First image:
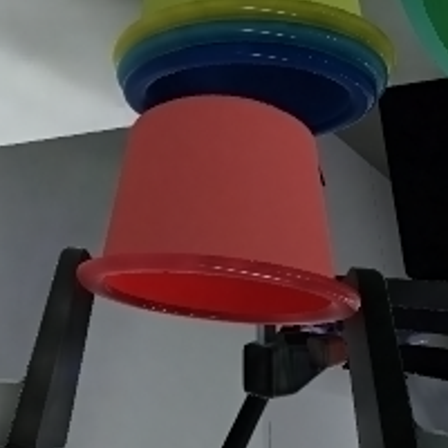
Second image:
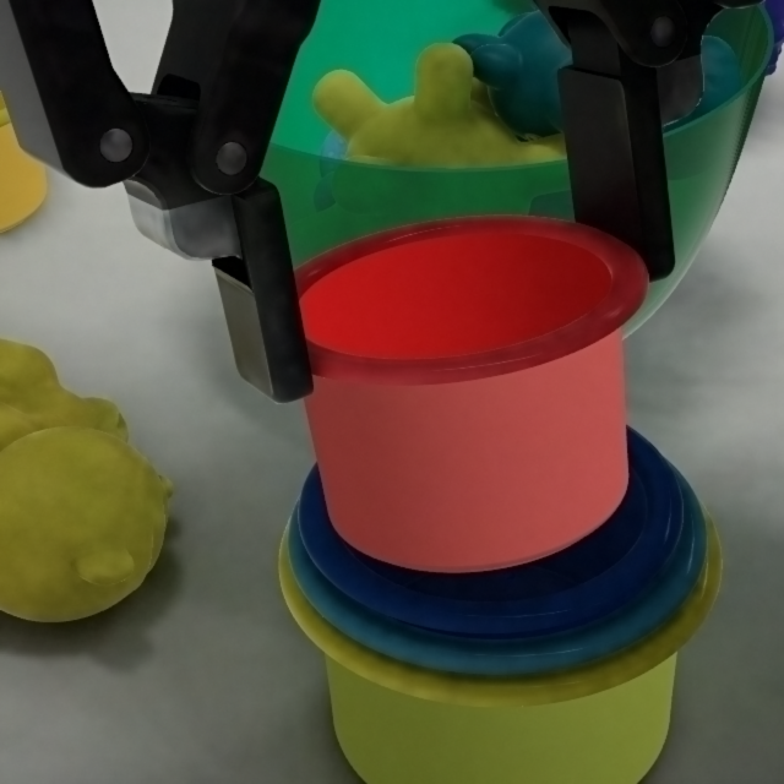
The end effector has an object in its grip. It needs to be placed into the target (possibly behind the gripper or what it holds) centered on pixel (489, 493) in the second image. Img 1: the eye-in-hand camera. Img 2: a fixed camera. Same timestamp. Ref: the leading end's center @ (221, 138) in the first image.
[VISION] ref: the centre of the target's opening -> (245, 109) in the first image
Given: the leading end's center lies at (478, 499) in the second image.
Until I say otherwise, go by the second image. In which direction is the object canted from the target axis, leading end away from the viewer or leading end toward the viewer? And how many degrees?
toward, 8 degrees
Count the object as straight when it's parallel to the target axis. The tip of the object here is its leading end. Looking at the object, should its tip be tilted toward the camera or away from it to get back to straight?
away
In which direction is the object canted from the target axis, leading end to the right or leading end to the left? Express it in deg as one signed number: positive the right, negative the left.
6
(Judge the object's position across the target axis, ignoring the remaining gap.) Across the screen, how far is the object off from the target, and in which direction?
2 mm to the left
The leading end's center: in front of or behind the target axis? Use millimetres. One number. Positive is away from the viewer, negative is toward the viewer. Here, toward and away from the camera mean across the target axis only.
-11
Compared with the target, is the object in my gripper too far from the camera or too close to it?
It's too close to the camera.
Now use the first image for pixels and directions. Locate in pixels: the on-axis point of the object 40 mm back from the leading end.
(214, 284)
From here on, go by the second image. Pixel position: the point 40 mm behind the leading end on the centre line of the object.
(452, 303)
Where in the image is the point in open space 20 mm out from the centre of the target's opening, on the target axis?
(488, 408)
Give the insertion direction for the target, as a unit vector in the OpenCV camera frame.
[0.04, 0.82, 0.57]
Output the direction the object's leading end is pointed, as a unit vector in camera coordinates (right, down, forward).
[0.13, 0.89, 0.43]
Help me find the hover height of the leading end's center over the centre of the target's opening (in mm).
7 mm
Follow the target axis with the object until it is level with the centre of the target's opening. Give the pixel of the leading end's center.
(479, 528)
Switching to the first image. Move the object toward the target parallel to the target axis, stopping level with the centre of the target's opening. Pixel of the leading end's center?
(221, 117)
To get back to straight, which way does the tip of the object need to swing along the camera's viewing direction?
Toward the camera
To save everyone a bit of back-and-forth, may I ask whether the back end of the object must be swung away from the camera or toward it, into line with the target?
Away
